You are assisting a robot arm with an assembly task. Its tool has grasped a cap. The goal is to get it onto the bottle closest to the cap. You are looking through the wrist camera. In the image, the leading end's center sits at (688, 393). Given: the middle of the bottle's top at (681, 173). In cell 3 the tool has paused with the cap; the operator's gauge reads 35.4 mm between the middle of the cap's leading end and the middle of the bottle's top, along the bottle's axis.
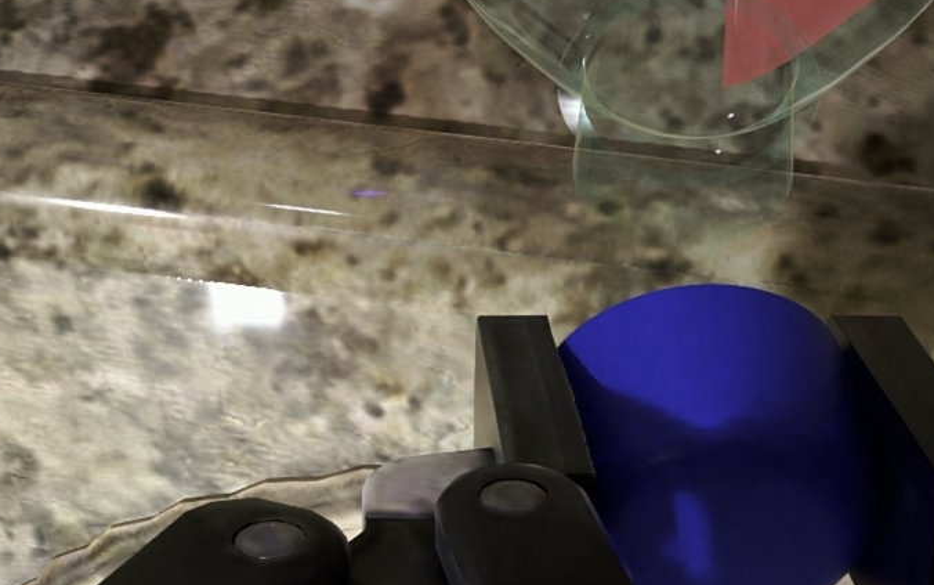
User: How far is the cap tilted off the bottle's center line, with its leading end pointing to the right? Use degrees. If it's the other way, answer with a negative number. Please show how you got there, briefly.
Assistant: Leading end at (688, 393)
20 mm back along its center line: (719, 553)
If it were straight, that would be at (679, 562)
The difference has a component of 39.6 px to the right
At about 10.98 px/mm, that's 39.6 / 10.98 = 3.6 mm
Its back end leans asin(3.6 / 20) = 10° that way, so its leading end points to the left
Final answer: -10
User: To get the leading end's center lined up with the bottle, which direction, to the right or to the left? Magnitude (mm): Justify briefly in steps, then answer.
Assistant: Leading end at (688, 393), bottle at (681, 173)
Gap along the axis ≈ 35.4 mm
Pushed straight on, it lands at (702, 150)
Its miss has a component of 19.3 px to the right
Scale that way ≈ 8.76 px/mm
Offset = 19.3 / 8.76 = 2.2 mm
Final answer: 2.2 mm left
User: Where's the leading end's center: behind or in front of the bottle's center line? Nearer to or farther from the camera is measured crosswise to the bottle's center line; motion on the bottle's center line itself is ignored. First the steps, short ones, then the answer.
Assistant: Leading end at (688, 393), bottle at (681, 173)
Gap along the axis ≈ 35.4 mm
Pushed straight on, it lands at (702, 150)
Its miss has a component of 24.4 px toward the viewer
Scale that way ≈ 6.25 px/mm
Offset = 24.4 / 6.25 = 3.9 mm
Final answer: In front
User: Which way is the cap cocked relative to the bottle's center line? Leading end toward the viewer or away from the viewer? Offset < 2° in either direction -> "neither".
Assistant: Away
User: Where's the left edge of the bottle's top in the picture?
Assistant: (571, 168)
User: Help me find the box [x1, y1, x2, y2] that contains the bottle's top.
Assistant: [571, 90, 794, 249]
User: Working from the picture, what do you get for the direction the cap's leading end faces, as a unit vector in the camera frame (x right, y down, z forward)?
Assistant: [-0.03, -0.69, 0.72]
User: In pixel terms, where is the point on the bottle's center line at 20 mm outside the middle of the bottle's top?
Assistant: (673, 302)
